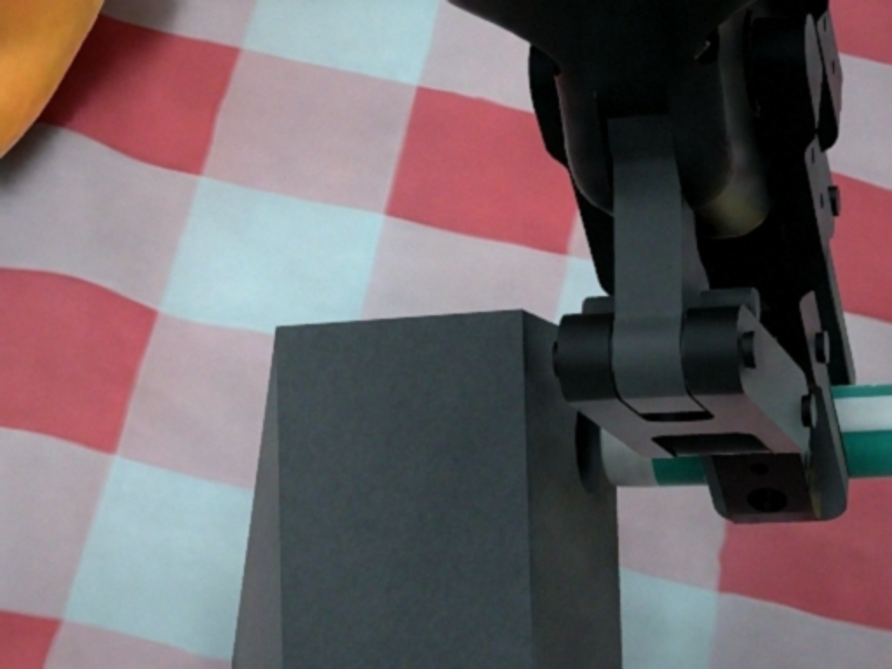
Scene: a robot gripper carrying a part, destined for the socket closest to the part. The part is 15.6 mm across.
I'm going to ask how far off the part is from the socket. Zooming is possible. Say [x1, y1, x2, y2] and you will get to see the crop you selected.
[350, 179, 840, 669]
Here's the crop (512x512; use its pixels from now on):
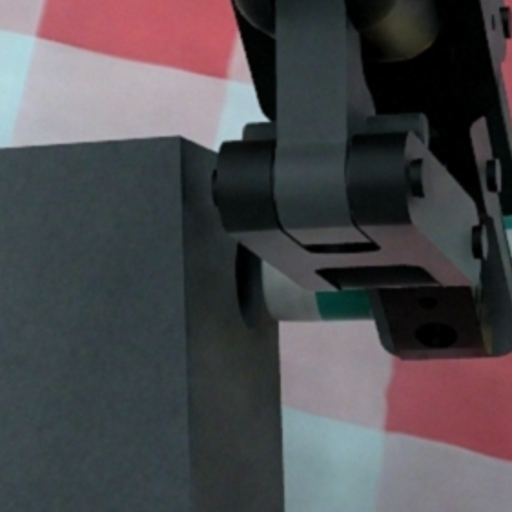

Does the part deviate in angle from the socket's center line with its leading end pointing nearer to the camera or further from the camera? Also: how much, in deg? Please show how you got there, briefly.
Leading end at (269, 276)
10 mm back along its center line: (330, 273)
If it were straight, that would be at (329, 273)
The difference has a component of 0.4 px further from the camera
At about 1.44 px/mm, that's 0.4 / 1.44 = 0.3 mm
Its rear end leans asin(0.3 / 10) = 2° that way, so its leading end points nearer to the camera
Answer: 2° nearer

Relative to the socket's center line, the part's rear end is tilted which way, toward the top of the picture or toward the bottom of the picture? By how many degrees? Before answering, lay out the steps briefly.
Leading end at (269, 276)
10 mm back along its center line: (330, 273)
If it were straight, that would be at (329, 273)
The difference has a component of 0.6 px toward the bottom of the picture
At about 6.21 px/mm, that's 0.6 / 6.21 = 0.1 mm
Its rear end leans asin(0.1 / 10) = 1° that way, so its leading end points toward the top of the picture
Answer: 1° down

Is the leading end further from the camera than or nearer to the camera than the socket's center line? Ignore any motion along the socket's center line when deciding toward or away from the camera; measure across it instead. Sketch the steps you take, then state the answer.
Leading end at (269, 276), socket at (249, 279)
Gap along the axis ≈ 2.2 mm
Pushed straight in, it lands at (256, 277)
Its miss has a component of 7.3 px further from the camera
Scale that way ≈ 1.59 px/mm
Offset = 7.3 / 1.59 = 4.6 mm
Answer: Further
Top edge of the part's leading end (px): (267, 231)
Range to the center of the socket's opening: 48.5 cm
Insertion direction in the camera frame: [-0.95, 0.07, 0.30]
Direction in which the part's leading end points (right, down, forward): [-0.96, 0.06, 0.28]
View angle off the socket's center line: 75°
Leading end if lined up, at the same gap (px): (262, 278)
